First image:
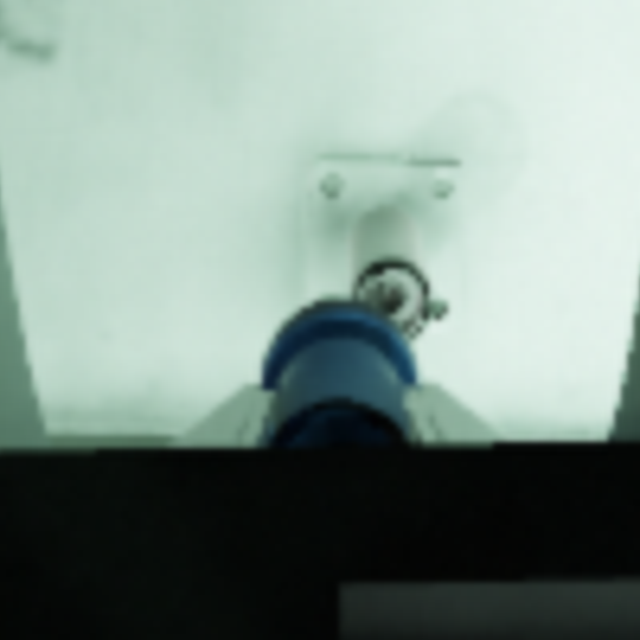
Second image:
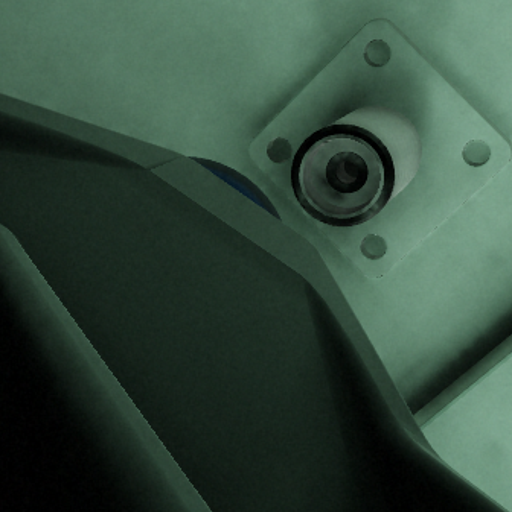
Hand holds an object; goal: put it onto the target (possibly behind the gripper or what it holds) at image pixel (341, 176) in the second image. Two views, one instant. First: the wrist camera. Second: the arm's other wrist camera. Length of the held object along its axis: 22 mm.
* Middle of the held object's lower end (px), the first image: [339, 377]
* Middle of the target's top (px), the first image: [391, 304]
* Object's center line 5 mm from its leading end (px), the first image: [339, 411]
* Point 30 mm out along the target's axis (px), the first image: [411, 463]
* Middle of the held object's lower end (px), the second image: [189, 255]
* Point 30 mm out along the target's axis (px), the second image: [242, 249]
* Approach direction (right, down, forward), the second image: [0.39, -0.25, 0.88]
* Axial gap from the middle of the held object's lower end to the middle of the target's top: 21.4 mm
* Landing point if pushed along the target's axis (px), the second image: [266, 203]
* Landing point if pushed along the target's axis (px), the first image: [335, 275]
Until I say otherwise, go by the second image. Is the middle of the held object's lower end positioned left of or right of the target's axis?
Left
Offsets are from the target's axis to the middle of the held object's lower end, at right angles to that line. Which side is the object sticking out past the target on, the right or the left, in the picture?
left
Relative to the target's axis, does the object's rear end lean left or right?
Right
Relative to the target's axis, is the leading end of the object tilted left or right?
Left
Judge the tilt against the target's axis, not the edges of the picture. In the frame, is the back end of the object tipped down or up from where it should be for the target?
down
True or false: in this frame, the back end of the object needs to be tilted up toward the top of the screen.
True
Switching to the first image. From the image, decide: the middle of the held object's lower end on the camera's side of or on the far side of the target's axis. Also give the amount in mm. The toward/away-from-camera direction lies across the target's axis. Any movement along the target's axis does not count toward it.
3.5 mm to the camera's side
